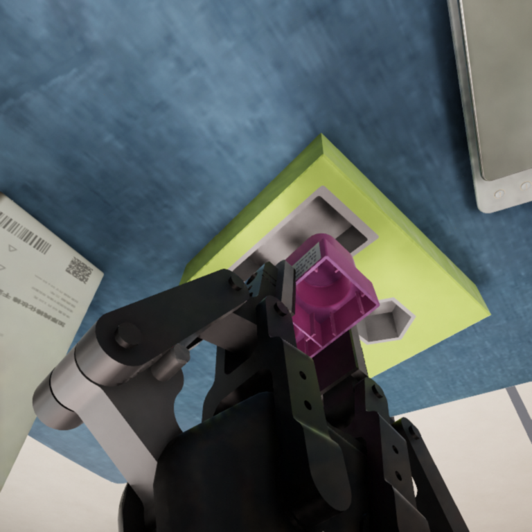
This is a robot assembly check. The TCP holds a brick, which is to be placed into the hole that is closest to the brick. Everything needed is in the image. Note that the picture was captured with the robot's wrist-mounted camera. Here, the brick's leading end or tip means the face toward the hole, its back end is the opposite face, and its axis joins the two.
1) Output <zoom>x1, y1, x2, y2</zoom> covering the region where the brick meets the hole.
<zoom>180, 130, 470, 420</zoom>
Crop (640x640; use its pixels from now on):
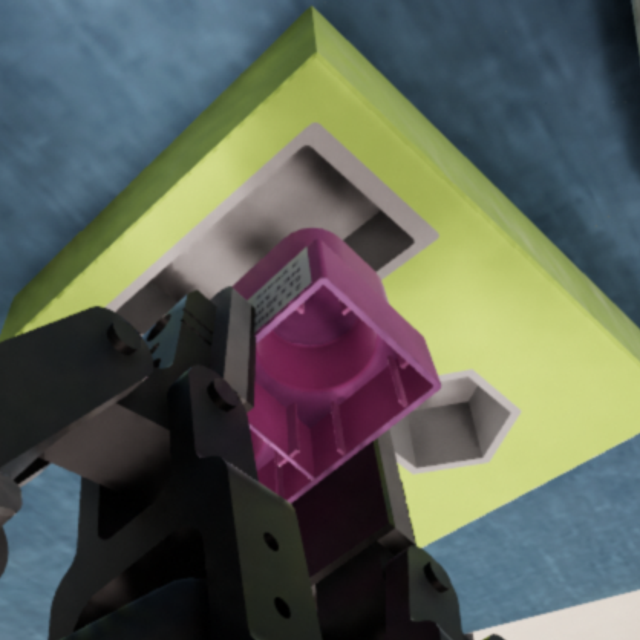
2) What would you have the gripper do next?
Tilt the brick's back end 12° farther from the camera, pivoting on its leading end. Then slide it straight in.
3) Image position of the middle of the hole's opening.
(257, 279)
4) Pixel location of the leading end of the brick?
(259, 340)
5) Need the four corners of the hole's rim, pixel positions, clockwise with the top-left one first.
(112, 313), (306, 142), (416, 241), (218, 388)
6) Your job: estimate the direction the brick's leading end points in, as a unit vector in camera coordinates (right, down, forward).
[0.07, -0.43, 0.90]
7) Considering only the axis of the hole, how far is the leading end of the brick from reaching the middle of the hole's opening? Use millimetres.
22.5 mm
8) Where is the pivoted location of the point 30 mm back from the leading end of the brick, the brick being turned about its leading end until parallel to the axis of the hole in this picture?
(258, 437)
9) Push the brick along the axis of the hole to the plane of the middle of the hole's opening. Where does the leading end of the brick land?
(260, 280)
